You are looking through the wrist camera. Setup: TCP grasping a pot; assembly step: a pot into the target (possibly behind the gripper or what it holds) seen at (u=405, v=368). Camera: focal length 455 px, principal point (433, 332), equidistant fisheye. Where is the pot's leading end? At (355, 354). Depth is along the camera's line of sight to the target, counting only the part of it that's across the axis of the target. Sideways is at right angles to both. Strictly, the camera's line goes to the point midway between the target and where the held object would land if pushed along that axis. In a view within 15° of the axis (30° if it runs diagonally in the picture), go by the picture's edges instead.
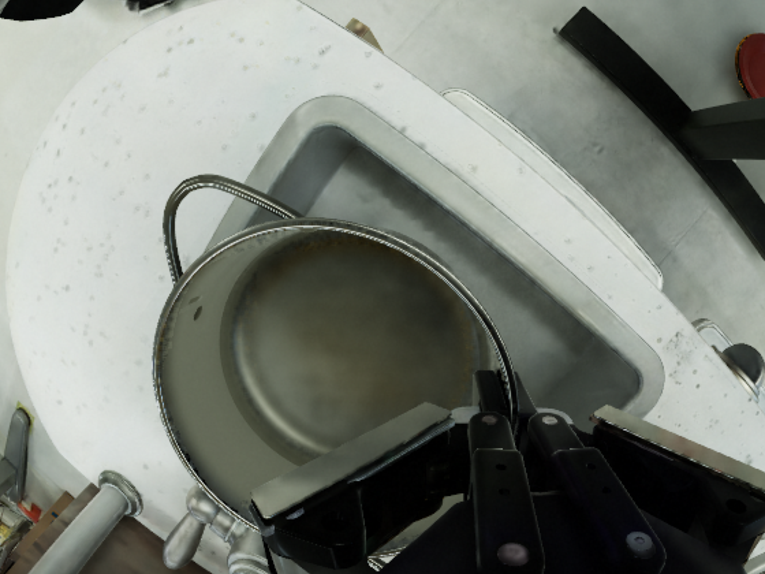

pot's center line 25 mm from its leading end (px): (342, 376)
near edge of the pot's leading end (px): (394, 244)
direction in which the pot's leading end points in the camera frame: [0.04, -0.31, 0.95]
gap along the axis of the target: 34 mm
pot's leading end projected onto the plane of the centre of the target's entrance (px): (368, 329)
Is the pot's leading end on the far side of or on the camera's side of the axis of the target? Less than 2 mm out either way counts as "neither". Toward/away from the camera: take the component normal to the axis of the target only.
camera's side
